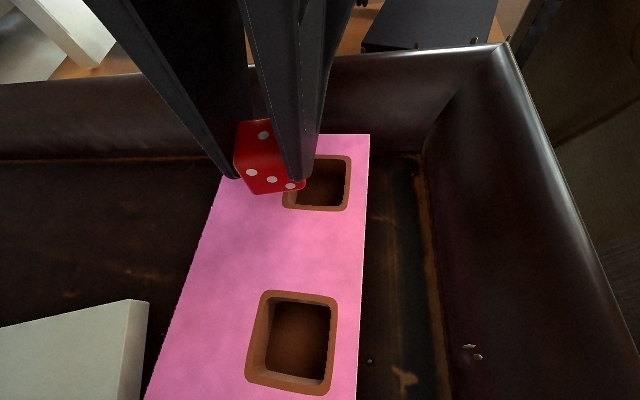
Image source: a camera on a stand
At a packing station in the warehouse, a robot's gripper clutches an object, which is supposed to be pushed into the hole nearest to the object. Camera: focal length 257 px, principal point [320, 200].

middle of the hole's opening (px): [317, 180]
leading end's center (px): [280, 173]
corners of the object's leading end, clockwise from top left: [255, 158], [304, 150], [307, 191], [253, 199]
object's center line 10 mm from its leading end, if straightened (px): [268, 151]
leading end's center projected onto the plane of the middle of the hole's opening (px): [288, 191]
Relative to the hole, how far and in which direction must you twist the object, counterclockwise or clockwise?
Twist it 13° clockwise.
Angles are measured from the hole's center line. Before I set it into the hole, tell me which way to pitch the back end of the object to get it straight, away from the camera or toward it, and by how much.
Toward the camera by 3°
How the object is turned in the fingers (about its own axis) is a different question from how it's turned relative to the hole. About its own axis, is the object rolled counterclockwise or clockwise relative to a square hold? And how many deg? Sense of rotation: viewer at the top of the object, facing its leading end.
12° counterclockwise
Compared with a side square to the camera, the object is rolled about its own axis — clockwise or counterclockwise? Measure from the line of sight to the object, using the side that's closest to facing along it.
clockwise
